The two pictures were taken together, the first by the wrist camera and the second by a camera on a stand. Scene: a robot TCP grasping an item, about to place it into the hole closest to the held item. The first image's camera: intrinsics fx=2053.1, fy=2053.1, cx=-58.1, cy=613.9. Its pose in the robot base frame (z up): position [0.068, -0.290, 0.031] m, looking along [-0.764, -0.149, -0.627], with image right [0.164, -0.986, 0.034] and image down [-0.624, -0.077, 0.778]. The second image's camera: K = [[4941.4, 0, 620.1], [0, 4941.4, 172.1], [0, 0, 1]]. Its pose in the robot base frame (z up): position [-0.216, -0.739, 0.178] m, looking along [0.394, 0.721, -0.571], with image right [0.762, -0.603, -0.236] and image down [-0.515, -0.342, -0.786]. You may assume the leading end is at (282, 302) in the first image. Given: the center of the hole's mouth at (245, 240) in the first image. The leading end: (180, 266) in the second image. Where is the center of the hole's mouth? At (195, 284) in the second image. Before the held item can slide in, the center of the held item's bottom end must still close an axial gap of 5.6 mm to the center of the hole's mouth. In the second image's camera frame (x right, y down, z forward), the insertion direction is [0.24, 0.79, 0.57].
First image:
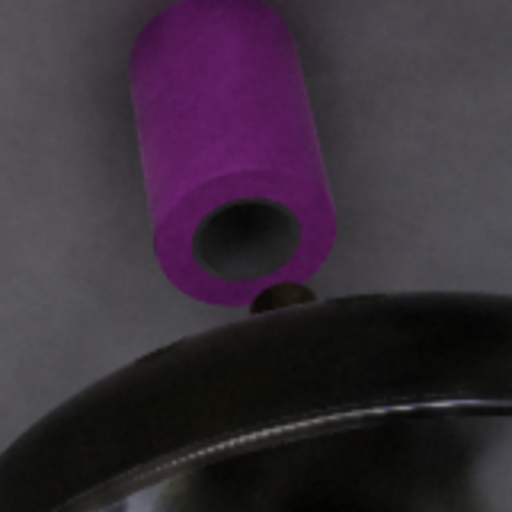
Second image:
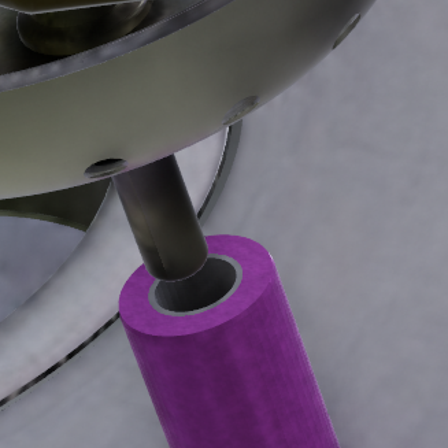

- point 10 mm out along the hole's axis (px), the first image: (259, 312)
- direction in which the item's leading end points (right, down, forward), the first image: [-0.04, -0.78, 0.63]
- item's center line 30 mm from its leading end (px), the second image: (94, 34)
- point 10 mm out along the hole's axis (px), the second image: (167, 210)
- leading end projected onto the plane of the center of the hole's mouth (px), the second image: (195, 308)
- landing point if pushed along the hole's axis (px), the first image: (274, 262)
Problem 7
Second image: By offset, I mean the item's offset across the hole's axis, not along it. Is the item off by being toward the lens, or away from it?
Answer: Toward the lens, 4.1 mm.
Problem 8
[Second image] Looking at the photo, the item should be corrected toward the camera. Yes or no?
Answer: No
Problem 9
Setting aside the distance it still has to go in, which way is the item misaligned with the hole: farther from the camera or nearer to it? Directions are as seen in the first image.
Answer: Farther
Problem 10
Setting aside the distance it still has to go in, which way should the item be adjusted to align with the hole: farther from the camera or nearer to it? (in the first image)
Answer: Nearer
